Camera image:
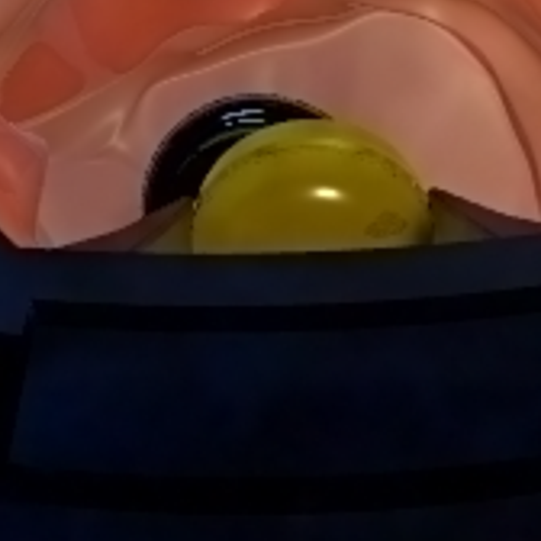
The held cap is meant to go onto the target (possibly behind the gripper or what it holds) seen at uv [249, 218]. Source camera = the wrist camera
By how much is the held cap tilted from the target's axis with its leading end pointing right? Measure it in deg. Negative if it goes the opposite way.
-1.2
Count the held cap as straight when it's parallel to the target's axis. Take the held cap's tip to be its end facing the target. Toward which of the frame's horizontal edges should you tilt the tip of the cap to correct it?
Toward the bottom edge
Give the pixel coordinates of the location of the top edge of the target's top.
(250, 135)
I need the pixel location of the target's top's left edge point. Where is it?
(164, 215)
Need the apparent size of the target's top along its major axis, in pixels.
173 px
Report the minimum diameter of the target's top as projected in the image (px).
163 px
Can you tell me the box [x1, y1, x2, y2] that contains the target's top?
[164, 135, 336, 300]
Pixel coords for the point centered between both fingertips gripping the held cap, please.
(305, 214)
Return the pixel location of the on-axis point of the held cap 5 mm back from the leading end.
(312, 237)
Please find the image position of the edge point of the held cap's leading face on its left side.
(194, 224)
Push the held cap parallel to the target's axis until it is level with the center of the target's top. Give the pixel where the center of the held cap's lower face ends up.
(312, 218)
